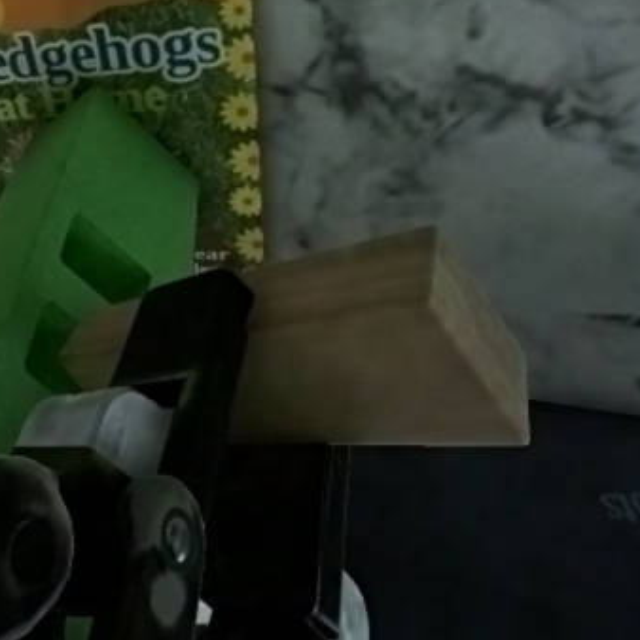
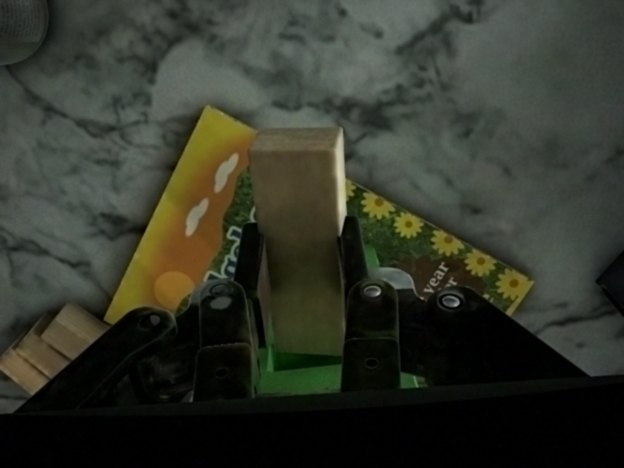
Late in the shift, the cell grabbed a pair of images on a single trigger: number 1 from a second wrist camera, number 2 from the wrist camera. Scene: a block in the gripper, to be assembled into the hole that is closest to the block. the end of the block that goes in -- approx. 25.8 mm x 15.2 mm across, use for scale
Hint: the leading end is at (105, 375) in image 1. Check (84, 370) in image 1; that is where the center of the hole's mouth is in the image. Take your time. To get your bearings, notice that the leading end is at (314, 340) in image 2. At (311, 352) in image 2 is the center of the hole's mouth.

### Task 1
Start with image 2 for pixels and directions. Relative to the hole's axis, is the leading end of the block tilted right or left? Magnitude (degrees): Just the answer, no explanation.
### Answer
1 deg left
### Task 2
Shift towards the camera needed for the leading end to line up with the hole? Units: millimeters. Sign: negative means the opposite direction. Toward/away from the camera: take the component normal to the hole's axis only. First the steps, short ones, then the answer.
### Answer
Image 2: leading end at (314, 340), hole at (311, 352)
Image 1: leading end at (105, 375), hole at (84, 370)
Let g be the gap along the axis, d the offset away from image 2's camera, and s the offset to the right in image 2
s ≈ 1.5 mm
In image 2 it looks 3.9 mm out along the axis: 0.88 g + 0.48 d = 3.9
In image 1 it looks 3.0 mm across the axis (down is positive): -0.68 d + 0.73 s = 3.0
Solving: g = 6.0 mm, d = -2.8 mm
Answer: -2.8
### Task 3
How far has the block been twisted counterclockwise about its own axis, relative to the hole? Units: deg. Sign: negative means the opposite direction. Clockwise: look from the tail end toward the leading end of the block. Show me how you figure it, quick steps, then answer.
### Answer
Across its leading end, its midline runs from (278, 339) to (350, 342)
Matched to the hole, that would run from (278, 344) to (350, 337)
So it's rolled about 12° clockwise
Answer: -12
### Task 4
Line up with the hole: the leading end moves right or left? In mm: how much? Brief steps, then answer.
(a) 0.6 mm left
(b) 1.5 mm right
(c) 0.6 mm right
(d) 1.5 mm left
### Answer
Leading end at (314, 340), hole at (311, 352)
Gap along the axis ≈ 6.0 mm
Pushed straight in, it lands at (316, 356)
Its miss has a component of 4.2 px right
Scale that way ≈ 2.84 px/mm
Offset = 4.2 / 2.84 = 1.5 mm
Answer: d
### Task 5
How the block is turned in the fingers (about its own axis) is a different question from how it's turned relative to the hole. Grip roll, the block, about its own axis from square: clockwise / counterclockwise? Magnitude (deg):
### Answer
11 deg clockwise
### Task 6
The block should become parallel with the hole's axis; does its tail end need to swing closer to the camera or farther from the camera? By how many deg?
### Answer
14 deg farther
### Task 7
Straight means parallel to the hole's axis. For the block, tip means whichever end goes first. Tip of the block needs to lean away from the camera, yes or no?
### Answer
No
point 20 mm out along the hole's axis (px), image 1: (148, 338)
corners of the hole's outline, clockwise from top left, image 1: (46, 295), (137, 369), (125, 449), (21, 370)
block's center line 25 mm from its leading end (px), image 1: (190, 362)
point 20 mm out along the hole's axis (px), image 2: (304, 301)
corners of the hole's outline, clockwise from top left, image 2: (269, 344), (353, 334), (357, 362), (266, 373)
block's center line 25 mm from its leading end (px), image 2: (307, 282)
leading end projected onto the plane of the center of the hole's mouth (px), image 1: (87, 384)
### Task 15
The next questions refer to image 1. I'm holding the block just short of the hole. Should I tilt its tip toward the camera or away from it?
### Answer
Toward the camera.
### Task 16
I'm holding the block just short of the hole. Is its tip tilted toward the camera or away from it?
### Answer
Away from the camera.
